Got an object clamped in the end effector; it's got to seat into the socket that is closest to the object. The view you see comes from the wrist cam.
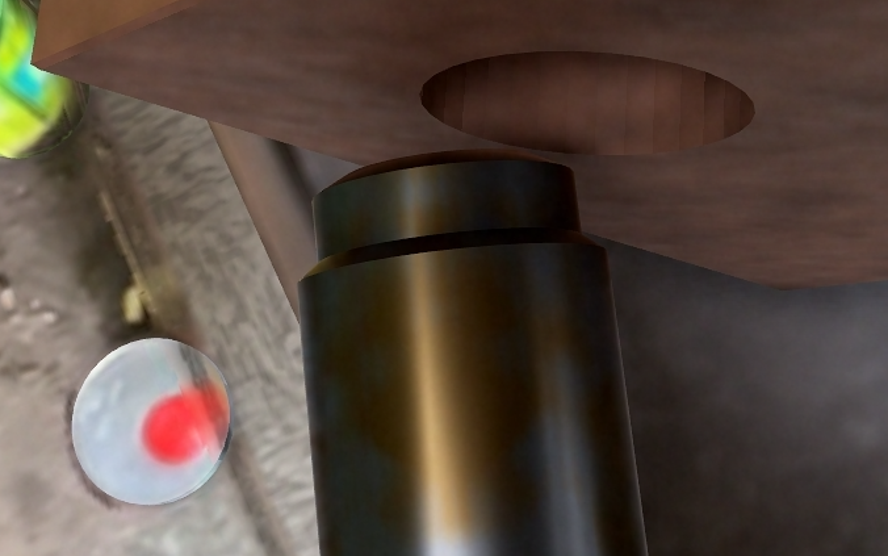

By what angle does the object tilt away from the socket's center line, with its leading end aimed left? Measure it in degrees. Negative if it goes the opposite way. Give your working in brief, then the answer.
Leading end at (440, 171)
30 mm back along its center line: (471, 447)
If it were straight, that would be at (418, 447)
The difference has a component of 52.0 px right
At about 9.47 px/mm, that's 52.0 / 9.47 = 5.5 mm
Its rear end leans asin(5.5 / 30) = 11° that way, so its leading end points left
Final answer: 11
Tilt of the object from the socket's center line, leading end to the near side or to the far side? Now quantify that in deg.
Near side, 5°
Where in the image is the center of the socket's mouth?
(585, 108)
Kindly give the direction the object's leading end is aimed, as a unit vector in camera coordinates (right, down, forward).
[-0.11, -0.97, 0.21]
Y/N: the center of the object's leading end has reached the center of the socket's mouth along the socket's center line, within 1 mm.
No
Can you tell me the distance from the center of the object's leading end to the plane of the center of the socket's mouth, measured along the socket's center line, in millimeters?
8.4 mm
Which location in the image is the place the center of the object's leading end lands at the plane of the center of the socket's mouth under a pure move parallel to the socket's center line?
(446, 99)
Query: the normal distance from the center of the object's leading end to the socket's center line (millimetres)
15.5 mm
